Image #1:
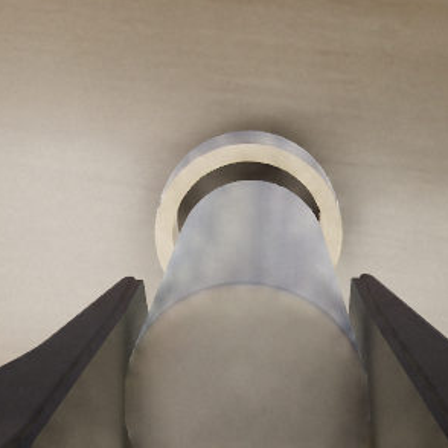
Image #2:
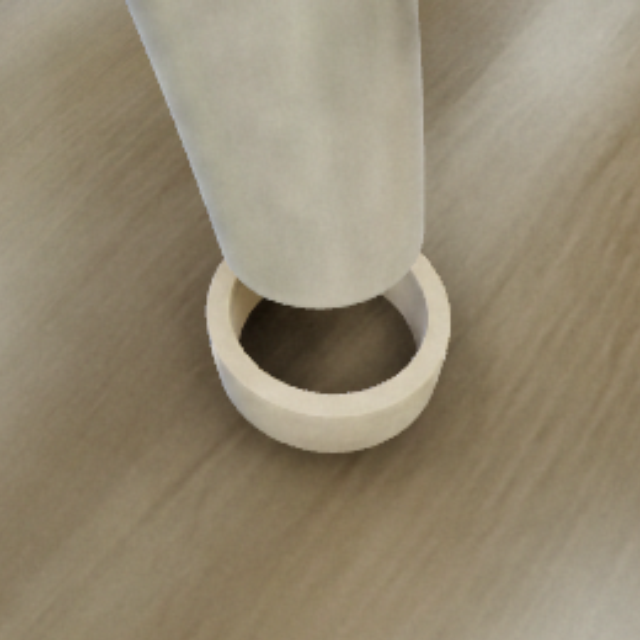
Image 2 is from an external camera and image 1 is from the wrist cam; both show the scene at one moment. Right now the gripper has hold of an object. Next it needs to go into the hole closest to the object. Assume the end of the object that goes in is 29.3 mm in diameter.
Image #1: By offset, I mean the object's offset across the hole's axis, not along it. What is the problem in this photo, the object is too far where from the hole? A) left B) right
B

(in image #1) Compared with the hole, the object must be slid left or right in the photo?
Left

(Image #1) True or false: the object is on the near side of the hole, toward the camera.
True

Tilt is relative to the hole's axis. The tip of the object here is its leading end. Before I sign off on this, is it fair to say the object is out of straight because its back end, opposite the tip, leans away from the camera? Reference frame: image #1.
No
